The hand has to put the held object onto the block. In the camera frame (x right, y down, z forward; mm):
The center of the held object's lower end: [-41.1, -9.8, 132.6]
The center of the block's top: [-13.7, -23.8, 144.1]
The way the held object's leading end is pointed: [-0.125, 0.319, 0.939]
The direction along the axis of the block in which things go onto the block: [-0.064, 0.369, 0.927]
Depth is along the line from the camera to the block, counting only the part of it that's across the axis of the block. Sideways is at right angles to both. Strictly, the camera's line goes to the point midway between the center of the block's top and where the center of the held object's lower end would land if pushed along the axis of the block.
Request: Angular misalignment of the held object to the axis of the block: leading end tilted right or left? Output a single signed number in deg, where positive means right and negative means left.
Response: -3
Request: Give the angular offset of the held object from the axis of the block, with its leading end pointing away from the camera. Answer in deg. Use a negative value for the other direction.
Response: 4
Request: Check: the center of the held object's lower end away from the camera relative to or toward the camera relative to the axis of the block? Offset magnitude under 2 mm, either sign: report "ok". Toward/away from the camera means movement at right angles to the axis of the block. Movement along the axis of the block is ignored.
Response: toward
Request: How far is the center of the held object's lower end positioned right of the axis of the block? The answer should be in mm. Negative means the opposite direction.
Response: -31.5
